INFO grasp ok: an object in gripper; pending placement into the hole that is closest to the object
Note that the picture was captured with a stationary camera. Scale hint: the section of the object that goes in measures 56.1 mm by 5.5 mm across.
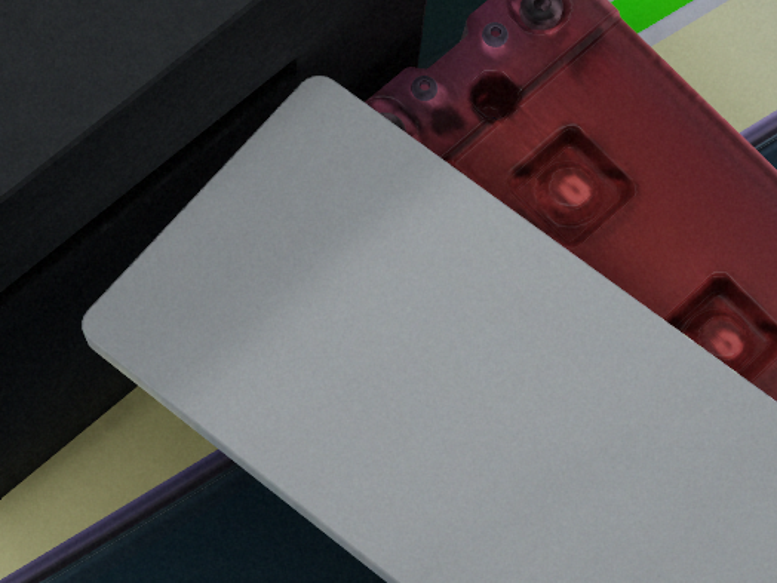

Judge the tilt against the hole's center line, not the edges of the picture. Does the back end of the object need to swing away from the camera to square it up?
Yes
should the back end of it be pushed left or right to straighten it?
left
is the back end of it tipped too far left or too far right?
right
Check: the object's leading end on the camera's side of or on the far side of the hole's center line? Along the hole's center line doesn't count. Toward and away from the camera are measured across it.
far side
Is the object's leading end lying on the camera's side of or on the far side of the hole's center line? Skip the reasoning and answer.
far side
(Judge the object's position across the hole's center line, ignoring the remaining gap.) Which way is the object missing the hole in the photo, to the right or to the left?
It's missing it to the right.
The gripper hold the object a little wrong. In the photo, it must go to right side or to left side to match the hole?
Left side
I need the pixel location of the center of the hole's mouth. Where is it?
x=151, y=182
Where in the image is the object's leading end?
x=198, y=199
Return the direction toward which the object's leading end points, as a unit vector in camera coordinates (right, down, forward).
[-0.78, -0.57, 0.27]
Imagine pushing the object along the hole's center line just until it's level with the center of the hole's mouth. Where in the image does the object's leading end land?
x=172, y=172
